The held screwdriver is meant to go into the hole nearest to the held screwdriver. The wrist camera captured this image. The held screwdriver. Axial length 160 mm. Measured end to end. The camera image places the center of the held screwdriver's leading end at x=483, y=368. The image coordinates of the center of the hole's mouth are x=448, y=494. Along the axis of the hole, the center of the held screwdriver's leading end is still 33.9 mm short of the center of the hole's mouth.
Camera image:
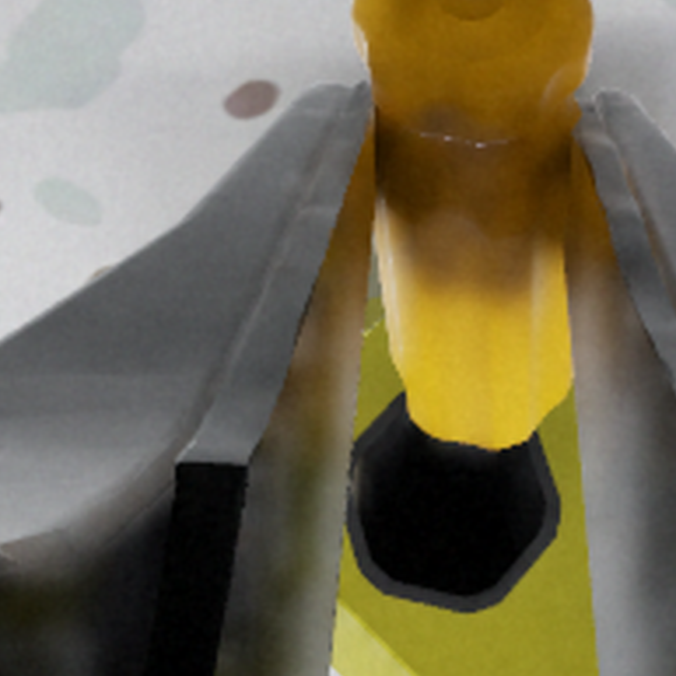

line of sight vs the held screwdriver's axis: 22°
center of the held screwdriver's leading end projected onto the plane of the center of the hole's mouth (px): x=466, y=463
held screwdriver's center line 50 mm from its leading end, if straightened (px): x=519, y=158
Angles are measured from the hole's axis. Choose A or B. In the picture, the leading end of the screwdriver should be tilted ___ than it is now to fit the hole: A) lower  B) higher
B
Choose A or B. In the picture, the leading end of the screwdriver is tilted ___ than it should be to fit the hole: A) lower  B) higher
A
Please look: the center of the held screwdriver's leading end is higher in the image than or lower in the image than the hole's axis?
higher
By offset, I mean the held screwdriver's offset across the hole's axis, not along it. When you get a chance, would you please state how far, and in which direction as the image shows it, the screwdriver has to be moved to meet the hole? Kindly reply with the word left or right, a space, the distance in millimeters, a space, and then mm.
left 2.0 mm
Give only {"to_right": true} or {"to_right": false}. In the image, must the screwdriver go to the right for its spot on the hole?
{"to_right": false}
